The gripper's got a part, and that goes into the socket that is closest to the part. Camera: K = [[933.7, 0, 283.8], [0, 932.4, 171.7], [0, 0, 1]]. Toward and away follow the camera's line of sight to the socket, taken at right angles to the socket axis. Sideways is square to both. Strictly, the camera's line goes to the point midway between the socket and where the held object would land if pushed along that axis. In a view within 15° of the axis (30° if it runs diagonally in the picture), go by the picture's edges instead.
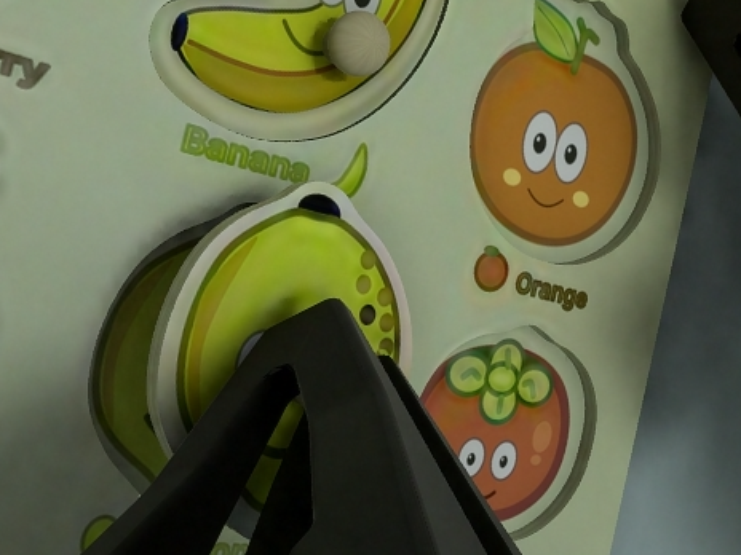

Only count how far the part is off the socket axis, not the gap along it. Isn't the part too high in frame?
Yes
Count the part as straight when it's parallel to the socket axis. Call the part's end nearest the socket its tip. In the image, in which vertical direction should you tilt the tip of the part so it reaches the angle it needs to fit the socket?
Up
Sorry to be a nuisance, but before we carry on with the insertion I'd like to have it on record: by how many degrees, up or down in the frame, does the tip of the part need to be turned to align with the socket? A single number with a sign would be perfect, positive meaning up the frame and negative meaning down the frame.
+5.5°
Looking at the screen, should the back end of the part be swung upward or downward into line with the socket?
downward
